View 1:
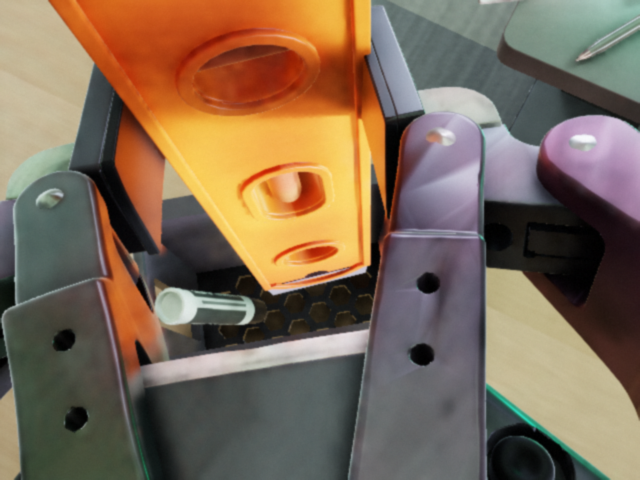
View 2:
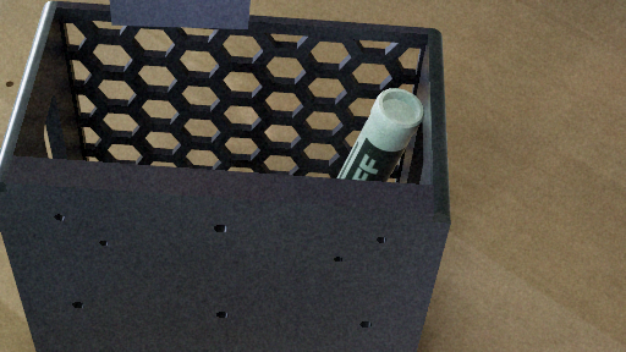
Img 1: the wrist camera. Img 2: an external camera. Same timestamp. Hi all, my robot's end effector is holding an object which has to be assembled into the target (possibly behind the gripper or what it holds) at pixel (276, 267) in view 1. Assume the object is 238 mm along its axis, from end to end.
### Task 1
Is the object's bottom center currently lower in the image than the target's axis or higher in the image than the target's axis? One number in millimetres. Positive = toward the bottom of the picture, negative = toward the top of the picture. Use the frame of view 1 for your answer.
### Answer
7.3
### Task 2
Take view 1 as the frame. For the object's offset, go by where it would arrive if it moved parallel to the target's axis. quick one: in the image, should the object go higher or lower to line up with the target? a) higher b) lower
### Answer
a
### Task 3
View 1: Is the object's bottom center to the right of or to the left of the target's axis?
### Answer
right
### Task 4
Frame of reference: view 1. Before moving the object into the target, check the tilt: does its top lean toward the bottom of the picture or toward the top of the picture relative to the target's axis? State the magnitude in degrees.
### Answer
1° up
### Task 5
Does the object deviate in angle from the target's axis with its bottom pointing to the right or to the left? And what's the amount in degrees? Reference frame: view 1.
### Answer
1° right
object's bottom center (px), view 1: (315,274)
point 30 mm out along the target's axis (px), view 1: (270,254)
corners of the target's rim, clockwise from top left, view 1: (138,224), (393,180), (421,313), (152,359)
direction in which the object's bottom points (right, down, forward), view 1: [0.04, 0.26, 0.97]
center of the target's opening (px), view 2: (233,91)
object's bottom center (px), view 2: (179,17)
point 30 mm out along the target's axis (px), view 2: (233,20)
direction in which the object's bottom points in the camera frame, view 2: [-0.07, 0.61, 0.79]
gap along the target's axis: 20.0 mm
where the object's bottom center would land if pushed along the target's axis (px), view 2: (181,63)
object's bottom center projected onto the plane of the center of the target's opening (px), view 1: (317,282)
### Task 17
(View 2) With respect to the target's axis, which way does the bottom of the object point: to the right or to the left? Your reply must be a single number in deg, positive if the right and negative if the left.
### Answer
0
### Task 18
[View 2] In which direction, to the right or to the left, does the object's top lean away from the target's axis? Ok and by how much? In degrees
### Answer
0°
